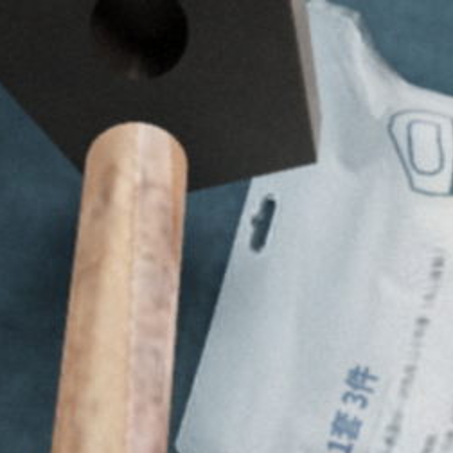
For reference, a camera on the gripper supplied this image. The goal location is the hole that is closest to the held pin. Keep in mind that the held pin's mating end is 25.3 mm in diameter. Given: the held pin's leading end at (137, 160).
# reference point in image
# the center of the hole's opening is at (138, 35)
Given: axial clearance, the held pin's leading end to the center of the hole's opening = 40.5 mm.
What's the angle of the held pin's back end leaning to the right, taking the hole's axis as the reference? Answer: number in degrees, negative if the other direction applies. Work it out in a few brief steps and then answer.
Leading end at (137, 160)
50 mm back along its center line: (119, 348)
If it were straight, that would be at (112, 353)
The difference has a component of 5.4 px to the right
At about 4.19 px/mm, that's 5.4 / 4.19 = 1.3 mm
Its back end leans asin(1.3 / 50) = 1° that way, so its leading end points to the left
Final answer: 1

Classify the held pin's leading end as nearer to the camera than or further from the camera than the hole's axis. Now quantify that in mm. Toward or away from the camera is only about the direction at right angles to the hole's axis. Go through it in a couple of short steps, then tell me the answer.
Leading end at (137, 160), hole at (138, 35)
Gap along the axis ≈ 40.5 mm
Pushed straight in, it lands at (155, 13)
Its miss has a component of 24.8 px nearer to the camera
Scale that way ≈ 3.76 px/mm
Offset = 24.8 / 3.76 = 6.6 mm
Final answer: 6.6 mm nearer

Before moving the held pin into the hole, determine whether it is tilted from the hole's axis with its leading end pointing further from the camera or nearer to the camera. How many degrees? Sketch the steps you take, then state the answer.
Leading end at (137, 160)
50 mm back along its center line: (119, 348)
If it were straight, that would be at (112, 353)
The difference has a component of 5.5 px nearer to the camera
At about 1.09 px/mm, that's 5.5 / 1.09 = 5.0 mm
Its back end leans asin(5.0 / 50) = 6° that way, so its leading end points further from the camera
Final answer: 6° further
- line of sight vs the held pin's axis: 48°
